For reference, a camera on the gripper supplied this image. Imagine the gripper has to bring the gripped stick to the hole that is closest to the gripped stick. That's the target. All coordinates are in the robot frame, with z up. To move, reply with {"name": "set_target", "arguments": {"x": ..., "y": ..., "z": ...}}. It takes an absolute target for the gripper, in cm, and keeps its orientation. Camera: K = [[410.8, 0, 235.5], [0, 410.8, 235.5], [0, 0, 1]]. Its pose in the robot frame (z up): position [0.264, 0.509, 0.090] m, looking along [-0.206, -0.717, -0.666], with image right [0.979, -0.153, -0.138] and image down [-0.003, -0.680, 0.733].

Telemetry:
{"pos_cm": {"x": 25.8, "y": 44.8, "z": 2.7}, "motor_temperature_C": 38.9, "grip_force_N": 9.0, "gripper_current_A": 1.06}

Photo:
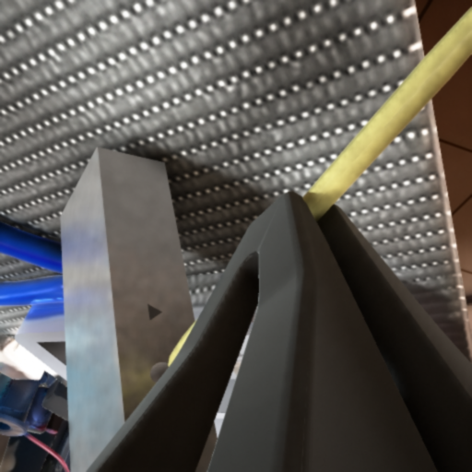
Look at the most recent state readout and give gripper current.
1.06 A
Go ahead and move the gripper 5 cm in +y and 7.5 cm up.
{"name": "set_target", "arguments": {"x": 25.8, "y": 49.8, "z": 10.2}}
